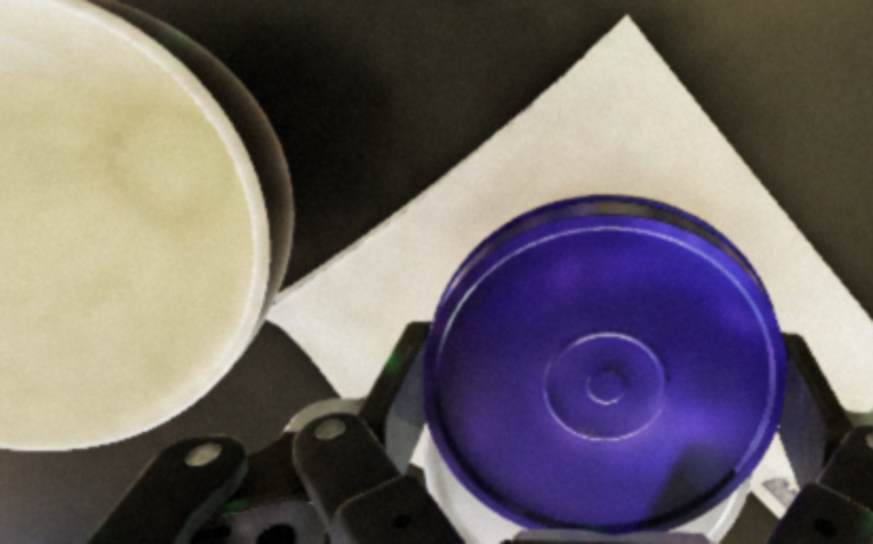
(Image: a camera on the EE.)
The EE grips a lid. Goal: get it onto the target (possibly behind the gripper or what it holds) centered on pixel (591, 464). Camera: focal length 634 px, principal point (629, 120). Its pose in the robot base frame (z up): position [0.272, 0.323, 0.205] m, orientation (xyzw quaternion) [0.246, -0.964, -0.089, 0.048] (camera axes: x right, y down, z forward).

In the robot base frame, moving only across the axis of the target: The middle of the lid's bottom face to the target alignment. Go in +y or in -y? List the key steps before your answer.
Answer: Move right ≈ -3.7 mm, along [-0.88, -0.48, 0.00]
Move away from the camera ≈ 30.8 mm, along [-0.48, 0.88, 0.00]
y: -3.7 × -0.48 + 30.8 × 0.88 = 28.9 mm
Final answer: +y
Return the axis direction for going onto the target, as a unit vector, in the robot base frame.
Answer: [0.00, 0.00, -1.00]
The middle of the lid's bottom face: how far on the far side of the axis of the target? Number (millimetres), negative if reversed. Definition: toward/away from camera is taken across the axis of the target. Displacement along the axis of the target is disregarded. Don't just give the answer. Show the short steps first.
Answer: Leading end at (606, 359), target at (591, 464)
Gap along the axis ≈ 1.0 mm
Pushed straight on, it lands at (606, 357)
Its miss has a component of 106.5 px towards the camera
Scale that way ≈ 3.45 px/mm
Offset = 106.5 / 3.45 = 30.9 mm
Final answer: -30.9
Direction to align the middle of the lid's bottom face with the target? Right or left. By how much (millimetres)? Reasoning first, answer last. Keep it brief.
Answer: Leading end at (606, 359), target at (591, 464)
Gap along the axis ≈ 1.0 mm
Pushed straight on, it lands at (606, 357)
Its miss has a component of 14.5 px right
Scale that way ≈ 3.89 px/mm
Offset = 14.5 / 3.89 = 3.7 mm
Final answer: left, 3.7 mm
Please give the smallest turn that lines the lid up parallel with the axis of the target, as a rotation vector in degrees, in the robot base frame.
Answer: [0, 0, 0]
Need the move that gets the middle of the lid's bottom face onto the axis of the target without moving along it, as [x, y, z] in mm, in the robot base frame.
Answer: [-11.4, 28.9, 0.0]
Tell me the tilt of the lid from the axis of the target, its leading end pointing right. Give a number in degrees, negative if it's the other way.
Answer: 0
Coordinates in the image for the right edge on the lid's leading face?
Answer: (778, 356)
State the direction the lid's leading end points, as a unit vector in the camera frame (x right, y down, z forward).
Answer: [-0.04, -0.20, 0.98]
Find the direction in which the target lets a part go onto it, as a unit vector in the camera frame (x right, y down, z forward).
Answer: [-0.05, -0.20, 0.98]
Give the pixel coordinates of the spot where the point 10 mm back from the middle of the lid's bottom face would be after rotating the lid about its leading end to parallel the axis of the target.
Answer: (606, 383)
